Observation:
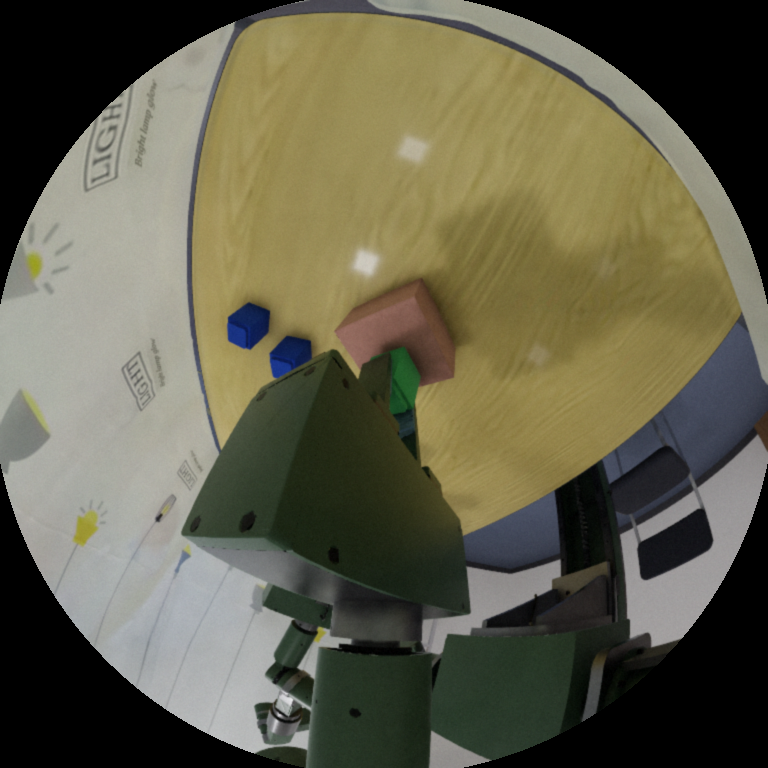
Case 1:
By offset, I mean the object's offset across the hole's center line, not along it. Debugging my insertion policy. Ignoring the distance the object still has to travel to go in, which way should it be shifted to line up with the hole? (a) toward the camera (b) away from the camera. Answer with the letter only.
b
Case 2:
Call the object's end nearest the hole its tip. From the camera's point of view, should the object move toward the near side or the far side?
Toward the far side.
